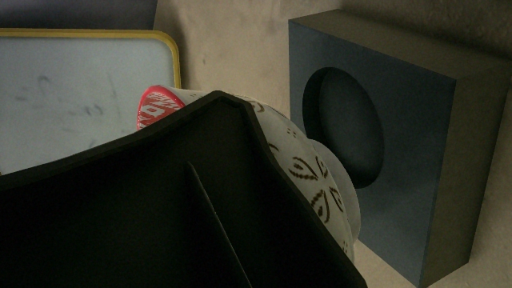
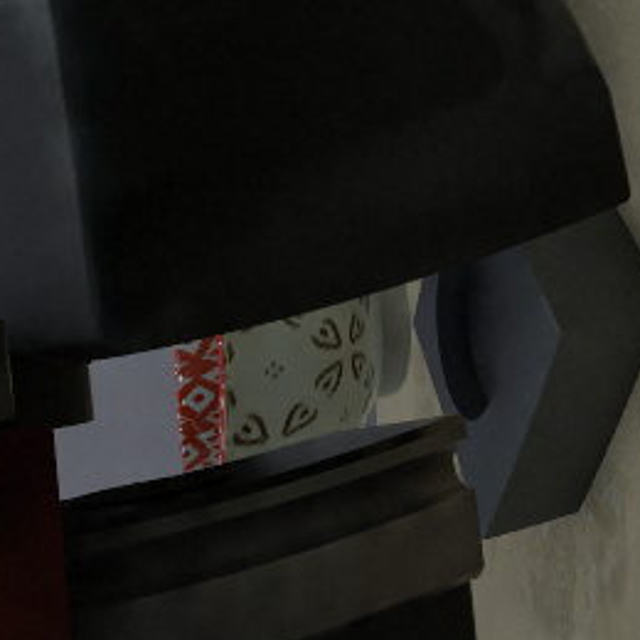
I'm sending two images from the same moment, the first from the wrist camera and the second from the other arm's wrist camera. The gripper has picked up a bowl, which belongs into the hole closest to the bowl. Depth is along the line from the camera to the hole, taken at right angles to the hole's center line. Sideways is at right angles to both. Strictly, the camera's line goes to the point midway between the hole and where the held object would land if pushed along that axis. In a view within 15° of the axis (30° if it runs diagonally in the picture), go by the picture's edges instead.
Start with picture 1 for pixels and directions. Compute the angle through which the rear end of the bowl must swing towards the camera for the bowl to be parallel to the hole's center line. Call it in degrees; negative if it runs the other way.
0
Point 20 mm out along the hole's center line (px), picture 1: (305, 141)
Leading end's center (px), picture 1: (322, 193)
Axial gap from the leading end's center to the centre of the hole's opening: 31 mm
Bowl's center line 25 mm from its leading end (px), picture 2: (308, 334)

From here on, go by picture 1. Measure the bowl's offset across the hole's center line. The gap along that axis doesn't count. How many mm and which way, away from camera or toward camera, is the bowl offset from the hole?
16 mm toward the camera.

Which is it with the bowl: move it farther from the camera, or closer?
Move it farther from the camera, 16 mm.
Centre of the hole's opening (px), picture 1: (338, 129)
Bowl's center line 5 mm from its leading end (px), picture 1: (312, 197)
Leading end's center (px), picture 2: (390, 317)
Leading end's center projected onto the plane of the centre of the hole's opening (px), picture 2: (487, 293)
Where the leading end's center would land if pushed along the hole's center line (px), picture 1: (377, 170)
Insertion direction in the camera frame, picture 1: [0.86, -0.29, 0.42]
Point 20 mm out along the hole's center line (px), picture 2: (404, 346)
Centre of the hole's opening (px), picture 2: (464, 331)

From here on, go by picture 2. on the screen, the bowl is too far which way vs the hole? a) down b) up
b
